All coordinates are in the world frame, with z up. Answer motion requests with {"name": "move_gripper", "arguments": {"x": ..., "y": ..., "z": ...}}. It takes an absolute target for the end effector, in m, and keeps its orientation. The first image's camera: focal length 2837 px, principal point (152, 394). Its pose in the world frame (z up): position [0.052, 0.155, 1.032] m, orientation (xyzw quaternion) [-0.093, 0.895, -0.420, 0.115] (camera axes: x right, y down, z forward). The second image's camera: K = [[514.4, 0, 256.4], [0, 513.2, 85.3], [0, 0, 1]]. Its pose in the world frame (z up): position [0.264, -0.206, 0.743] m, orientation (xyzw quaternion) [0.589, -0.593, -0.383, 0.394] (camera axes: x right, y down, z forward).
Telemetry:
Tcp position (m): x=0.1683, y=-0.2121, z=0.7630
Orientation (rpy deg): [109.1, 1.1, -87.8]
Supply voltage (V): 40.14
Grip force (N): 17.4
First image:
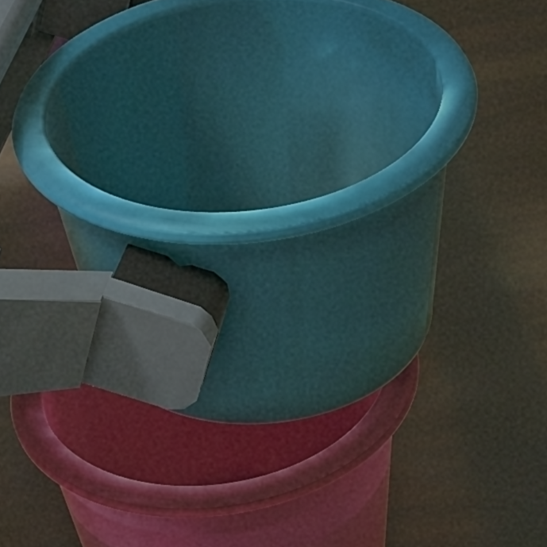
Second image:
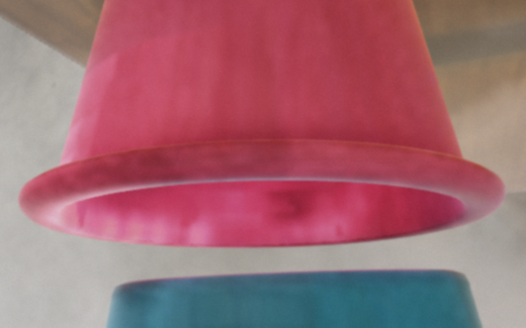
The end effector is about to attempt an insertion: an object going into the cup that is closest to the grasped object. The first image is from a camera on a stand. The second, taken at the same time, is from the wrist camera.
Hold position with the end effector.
{"name": "move_gripper", "arguments": {"x": 0.1683, "y": -0.2121, "z": 0.7630}}
